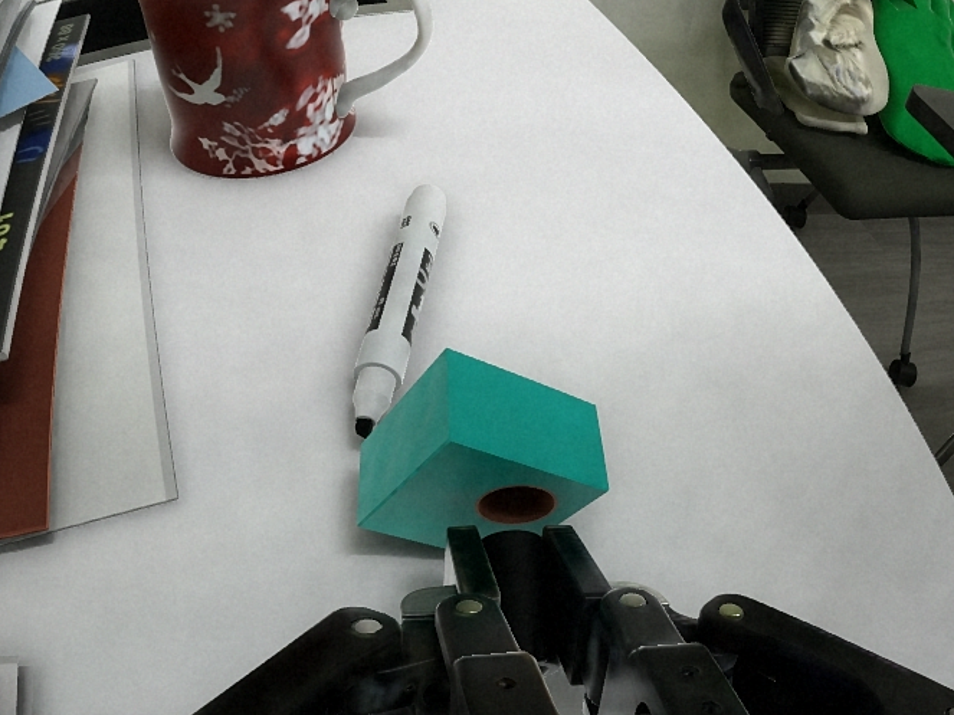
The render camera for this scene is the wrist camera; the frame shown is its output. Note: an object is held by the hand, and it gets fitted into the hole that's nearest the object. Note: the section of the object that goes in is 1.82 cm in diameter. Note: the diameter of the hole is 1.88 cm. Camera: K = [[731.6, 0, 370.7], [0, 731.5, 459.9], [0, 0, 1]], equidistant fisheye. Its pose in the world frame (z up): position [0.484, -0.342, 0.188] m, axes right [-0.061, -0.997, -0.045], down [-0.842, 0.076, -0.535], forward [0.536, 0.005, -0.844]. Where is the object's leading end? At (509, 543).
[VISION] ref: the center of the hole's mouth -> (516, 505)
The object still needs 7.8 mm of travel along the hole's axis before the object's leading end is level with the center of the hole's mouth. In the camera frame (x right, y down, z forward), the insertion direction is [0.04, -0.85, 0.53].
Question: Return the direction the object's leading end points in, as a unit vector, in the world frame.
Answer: [1.00, -0.05, 0.03]

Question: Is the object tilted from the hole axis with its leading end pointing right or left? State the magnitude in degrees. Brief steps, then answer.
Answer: Leading end at (509, 543)
20 mm back along its center line: (517, 621)
If it were straight, that would be at (513, 620)
The difference has a component of 3.3 px right
At about 4.31 px/mm, that's 3.3 / 4.31 = 0.8 mm
Its back end leans asin(0.8 / 20) = 2° that way, so its leading end points left
Answer: 2 degrees left

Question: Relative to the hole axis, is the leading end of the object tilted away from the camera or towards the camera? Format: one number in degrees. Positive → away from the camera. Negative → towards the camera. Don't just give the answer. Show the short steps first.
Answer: If it were straight, the object would be seen about 64° from end-on
It's seen about 66° from end-on
Its back end leans 66 - 64 = 2° away from the camera, so its leading end points towards the camera
Answer: -2

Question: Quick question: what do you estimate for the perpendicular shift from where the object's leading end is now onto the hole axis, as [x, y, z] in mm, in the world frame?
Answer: [-0.1, -1.5, 4.7]

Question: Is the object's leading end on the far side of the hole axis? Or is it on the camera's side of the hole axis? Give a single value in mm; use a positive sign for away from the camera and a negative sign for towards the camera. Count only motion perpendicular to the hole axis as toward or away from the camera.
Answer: 4.4

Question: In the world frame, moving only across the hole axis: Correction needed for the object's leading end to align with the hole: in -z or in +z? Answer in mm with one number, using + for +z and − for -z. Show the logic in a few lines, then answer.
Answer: Move right ≈ 2.3 mm, along [-0.10, -0.98, 0.15]
Move away from the camera ≈ -4.4 mm, along [-0.01, -0.15, -0.99]
z: 2.3 × 0.15 + -4.4 × -0.99 = 4.7 mm
Answer: 4.7

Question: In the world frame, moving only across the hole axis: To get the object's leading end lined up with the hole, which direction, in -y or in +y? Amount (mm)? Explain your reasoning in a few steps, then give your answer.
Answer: Move right ≈ 2.3 mm, along [-0.10, -0.98, 0.15]
Move away from the camera ≈ -4.4 mm, along [-0.01, -0.15, -0.99]
y: 2.3 × -0.98 + -4.4 × -0.15 = -1.6 mm
Answer: 1.6 mm -y

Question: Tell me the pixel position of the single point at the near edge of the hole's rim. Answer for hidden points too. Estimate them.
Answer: (515, 486)

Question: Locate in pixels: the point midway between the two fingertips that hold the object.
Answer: (506, 563)

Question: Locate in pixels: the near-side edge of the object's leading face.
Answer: (508, 529)

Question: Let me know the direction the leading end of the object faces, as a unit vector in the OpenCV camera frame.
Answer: [-0.01, -0.86, 0.51]

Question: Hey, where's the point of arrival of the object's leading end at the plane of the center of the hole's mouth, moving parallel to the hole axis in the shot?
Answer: (507, 515)
